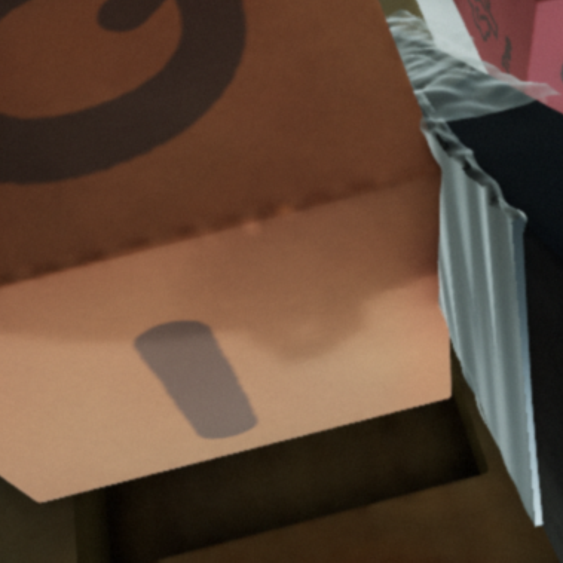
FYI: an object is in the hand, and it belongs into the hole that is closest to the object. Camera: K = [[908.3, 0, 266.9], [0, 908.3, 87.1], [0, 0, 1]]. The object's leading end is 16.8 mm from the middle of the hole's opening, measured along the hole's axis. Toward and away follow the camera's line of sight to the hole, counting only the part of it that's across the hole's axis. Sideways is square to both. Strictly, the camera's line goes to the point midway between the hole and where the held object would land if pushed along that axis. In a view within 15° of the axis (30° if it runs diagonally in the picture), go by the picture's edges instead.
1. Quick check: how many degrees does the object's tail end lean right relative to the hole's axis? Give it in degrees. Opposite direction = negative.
1

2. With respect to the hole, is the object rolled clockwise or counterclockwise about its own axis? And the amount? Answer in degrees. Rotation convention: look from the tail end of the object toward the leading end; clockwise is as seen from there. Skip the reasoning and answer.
0°

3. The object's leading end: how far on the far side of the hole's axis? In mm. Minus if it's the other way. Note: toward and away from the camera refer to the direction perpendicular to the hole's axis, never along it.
2.6

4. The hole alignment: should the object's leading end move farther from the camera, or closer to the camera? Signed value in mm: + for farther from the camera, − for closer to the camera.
-2.6

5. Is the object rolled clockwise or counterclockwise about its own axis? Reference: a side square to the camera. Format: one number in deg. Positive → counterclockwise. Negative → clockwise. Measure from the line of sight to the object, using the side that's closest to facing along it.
-13
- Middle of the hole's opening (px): [245, 332]
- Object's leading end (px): [212, 266]
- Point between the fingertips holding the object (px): [152, 127]
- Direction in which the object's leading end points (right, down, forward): [0.17, 0.61, 0.77]
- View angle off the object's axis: 30°
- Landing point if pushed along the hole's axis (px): [238, 317]
